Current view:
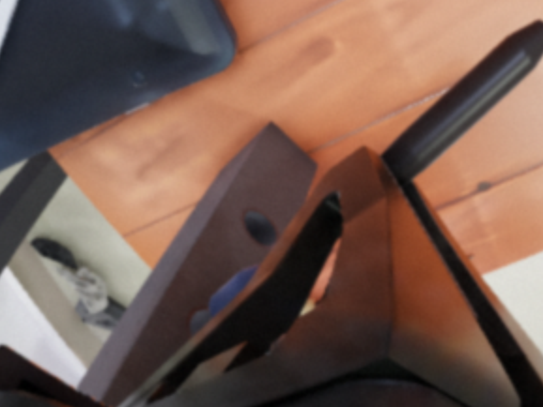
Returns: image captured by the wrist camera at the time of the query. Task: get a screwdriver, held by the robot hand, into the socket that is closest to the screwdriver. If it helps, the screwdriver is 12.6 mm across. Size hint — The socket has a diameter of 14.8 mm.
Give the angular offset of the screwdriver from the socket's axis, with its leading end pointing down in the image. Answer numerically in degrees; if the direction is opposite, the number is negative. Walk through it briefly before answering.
Leading end at (224, 317)
50 mm back along its center line: (362, 197)
If it were straight, that would be at (363, 213)
The difference has a component of 13.4 px up in the image
At about 4.52 px/mm, that's 13.4 / 4.52 = 3.0 mm
Its back end leans asin(3.0 / 50) = 3° that way, so its leading end points down in the image
Answer: 3

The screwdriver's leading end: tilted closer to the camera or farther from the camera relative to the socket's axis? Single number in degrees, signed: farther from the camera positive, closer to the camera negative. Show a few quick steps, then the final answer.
If it were straight, the screwdriver would be seen about 47° from end-on
It's seen about 54° from end-on
Its back end leans 54 - 47 = 7° farther from the camera, so its leading end points closer to the camera
Answer: -7

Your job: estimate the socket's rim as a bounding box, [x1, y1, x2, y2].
[190, 310, 234, 359]

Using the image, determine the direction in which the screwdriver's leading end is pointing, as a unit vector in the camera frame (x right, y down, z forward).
[-0.69, 0.66, 0.29]

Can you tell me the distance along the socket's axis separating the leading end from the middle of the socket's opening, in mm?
7.3

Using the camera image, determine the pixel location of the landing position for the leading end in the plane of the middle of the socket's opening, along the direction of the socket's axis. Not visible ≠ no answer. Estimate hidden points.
(209, 328)

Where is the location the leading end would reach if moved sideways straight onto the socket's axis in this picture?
(228, 323)
